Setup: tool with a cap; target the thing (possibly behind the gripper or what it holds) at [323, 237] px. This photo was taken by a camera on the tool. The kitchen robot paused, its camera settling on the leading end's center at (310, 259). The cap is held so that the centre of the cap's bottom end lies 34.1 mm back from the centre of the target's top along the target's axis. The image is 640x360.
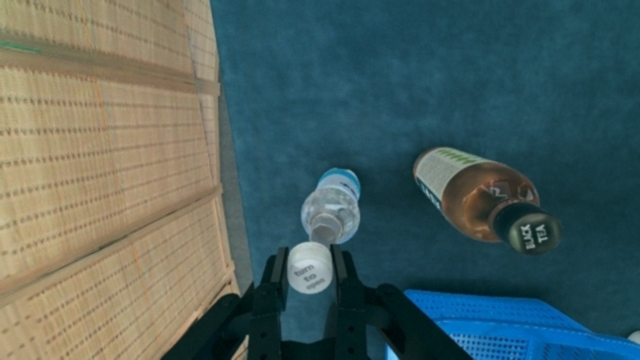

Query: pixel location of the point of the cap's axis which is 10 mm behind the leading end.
(310, 269)

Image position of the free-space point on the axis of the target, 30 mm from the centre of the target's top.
(317, 257)

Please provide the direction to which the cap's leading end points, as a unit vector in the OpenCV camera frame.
[-0.04, -0.35, 0.93]

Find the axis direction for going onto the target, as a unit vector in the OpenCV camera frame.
[0.17, -0.25, 0.95]

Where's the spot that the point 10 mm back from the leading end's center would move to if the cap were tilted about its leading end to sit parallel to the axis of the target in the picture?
(306, 268)

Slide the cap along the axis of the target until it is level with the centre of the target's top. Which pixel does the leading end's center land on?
(318, 236)
